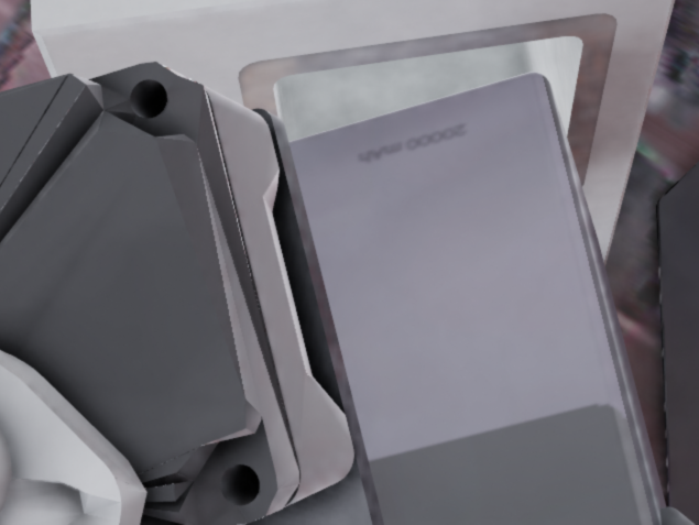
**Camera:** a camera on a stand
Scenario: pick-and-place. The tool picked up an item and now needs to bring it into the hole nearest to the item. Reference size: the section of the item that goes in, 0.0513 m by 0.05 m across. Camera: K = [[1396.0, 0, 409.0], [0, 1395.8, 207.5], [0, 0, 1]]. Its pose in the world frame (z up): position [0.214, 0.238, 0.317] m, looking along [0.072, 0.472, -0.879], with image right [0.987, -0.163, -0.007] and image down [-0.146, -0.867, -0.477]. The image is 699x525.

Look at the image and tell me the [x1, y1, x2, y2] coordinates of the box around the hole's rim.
[271, 33, 584, 223]
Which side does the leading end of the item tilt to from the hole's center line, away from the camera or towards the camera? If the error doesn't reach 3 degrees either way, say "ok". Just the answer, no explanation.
Away
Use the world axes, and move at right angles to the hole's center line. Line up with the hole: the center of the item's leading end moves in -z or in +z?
+z
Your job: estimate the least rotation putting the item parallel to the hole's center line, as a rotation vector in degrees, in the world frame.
[15, 0, 4]
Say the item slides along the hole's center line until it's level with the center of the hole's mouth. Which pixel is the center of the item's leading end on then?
(434, 146)
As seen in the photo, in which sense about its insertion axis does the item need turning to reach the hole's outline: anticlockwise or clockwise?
clockwise
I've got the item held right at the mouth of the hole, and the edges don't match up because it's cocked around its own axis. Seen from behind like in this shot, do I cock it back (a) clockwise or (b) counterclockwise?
a
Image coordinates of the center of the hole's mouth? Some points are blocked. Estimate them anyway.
(428, 136)
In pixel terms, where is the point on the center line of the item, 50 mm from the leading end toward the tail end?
(476, 402)
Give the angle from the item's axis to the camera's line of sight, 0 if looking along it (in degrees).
46 degrees
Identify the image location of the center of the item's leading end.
(443, 191)
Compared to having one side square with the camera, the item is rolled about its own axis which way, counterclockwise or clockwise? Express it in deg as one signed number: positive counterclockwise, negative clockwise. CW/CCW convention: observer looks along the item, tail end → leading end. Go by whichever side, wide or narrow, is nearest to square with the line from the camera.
+10
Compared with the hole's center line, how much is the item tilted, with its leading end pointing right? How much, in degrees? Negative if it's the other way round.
+2
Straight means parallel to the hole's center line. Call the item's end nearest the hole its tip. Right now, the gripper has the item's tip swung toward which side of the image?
Right
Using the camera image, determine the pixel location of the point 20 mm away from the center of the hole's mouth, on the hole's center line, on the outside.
(447, 226)
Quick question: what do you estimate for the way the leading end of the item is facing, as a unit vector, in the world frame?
[0.06, 0.96, -0.26]
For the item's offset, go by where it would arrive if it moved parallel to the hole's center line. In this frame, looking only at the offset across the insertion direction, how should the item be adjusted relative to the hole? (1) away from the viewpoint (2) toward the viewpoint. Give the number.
2
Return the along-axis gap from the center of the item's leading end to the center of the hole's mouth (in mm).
10.2 mm
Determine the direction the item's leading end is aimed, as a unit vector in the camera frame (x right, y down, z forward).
[-0.09, -0.72, 0.69]
